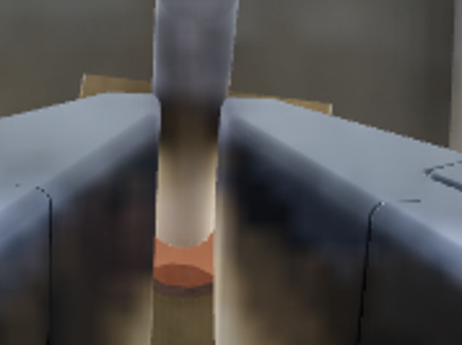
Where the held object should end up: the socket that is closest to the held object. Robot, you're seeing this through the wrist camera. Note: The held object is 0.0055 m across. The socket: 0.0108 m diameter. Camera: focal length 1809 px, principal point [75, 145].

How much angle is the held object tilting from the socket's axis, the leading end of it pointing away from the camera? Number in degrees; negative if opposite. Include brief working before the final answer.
Leading end at [181, 221]
30 mm back along its center line: [196, 6]
If it were straight, that would be at [200, 29]
The difference has a component of 23.1 px away from the camera
At about 12.61 px/mm, that's 23.1 / 12.61 = 1.8 mm
Its back end leans asin(1.8 / 30) = 3° that way, so its leading end points toward the camera
Final answer: -3
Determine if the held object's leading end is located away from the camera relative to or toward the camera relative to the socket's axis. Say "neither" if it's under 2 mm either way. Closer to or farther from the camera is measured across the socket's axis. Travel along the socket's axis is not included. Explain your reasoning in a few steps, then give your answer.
Leading end at [181, 221], socket at [185, 226]
Gap along the axis ≈ 2.1 mm
Pushed straight in, it lands at [180, 232]
Its miss has a component of 6.4 px toward the camera
Scale that way ≈ 10.9 px/mm
Offset = 6.4 / 10.9 = 0.6 mm
Final answer: neither
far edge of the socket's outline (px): [191, 167]
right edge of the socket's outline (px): [252, 233]
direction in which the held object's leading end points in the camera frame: [0.02, 0.52, 0.85]
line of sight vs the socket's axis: 25°
